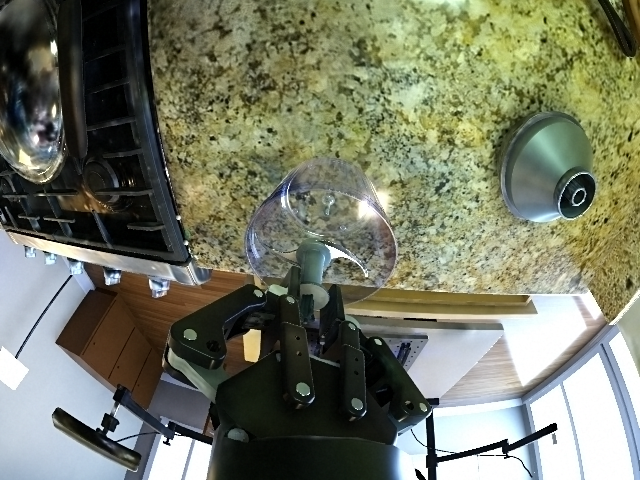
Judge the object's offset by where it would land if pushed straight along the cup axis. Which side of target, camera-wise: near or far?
Near.
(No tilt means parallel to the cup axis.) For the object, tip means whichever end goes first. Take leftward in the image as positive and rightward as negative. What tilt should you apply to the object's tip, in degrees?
-3°
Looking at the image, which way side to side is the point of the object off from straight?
Left
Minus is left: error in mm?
-5.4 mm
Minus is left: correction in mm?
5.4 mm
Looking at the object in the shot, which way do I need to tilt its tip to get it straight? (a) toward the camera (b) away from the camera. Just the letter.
a
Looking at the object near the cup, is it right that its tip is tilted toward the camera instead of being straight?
No
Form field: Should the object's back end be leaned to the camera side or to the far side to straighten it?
The back end should be leaned 6° to the far side.
